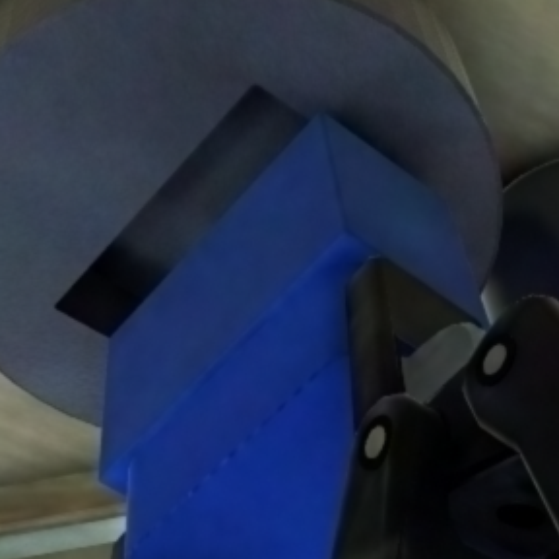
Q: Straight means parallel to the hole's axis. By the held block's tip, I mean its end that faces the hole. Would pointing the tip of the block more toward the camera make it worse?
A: No
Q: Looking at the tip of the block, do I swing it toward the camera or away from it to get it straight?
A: Toward
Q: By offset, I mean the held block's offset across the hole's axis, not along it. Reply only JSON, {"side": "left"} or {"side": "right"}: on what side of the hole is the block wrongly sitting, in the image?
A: {"side": "right"}
